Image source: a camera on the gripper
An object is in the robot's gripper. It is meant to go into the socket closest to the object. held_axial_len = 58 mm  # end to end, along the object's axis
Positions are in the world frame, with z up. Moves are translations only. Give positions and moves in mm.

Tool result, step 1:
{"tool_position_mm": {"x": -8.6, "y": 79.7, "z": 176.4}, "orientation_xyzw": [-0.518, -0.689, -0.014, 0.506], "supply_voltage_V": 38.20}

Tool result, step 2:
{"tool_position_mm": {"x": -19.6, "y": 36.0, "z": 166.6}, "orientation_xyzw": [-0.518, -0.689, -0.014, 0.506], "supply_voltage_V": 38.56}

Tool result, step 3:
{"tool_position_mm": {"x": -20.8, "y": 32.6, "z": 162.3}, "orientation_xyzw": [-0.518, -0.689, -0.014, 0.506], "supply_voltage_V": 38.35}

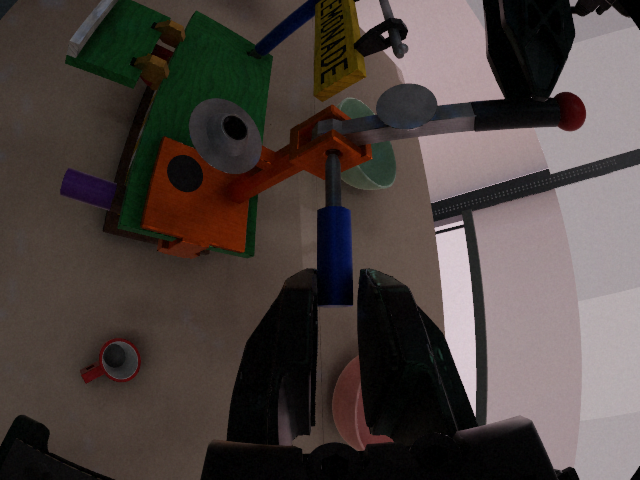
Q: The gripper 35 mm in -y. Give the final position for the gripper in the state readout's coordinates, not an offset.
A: {"x": -20.8, "y": -2.4, "z": 162.3}
